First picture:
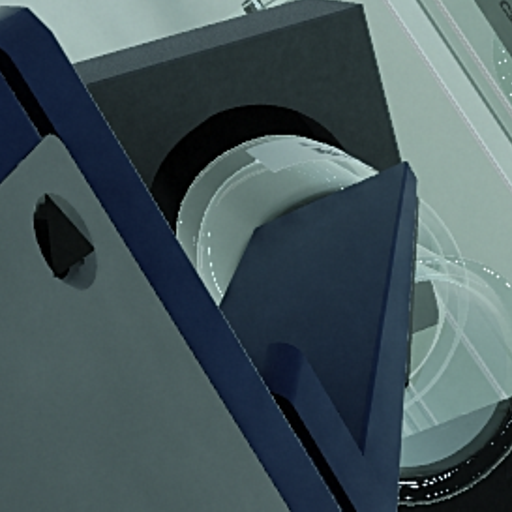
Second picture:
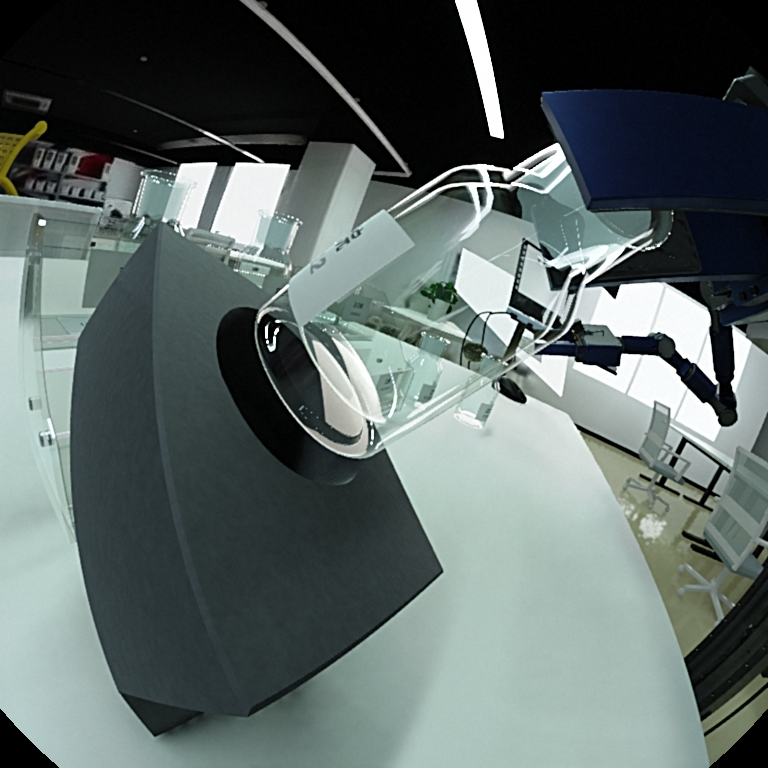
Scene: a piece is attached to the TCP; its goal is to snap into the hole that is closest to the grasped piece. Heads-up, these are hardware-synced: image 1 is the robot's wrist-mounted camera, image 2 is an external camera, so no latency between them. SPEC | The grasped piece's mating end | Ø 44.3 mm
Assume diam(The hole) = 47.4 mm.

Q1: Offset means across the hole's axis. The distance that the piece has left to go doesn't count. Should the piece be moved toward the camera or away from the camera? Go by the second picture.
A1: toward the camera
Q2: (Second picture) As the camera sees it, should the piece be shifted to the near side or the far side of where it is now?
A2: the near side
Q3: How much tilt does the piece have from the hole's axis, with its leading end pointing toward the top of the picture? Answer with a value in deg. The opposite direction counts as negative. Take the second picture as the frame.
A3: 0
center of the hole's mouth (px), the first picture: [256, 213]
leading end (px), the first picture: [275, 232]
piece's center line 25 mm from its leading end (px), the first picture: [306, 263]
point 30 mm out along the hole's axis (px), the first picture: [291, 247]
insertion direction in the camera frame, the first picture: [-0.32, -0.09, 0.94]
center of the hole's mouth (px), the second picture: [297, 390]
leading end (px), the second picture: [317, 379]
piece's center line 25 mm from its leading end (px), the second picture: [404, 319]
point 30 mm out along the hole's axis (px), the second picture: [407, 314]
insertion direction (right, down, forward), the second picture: [-0.82, 0.53, 0.23]
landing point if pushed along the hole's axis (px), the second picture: [306, 387]
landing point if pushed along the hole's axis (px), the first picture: [271, 228]
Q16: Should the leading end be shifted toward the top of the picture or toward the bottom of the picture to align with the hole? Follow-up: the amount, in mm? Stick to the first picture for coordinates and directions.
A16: 3.8 mm up
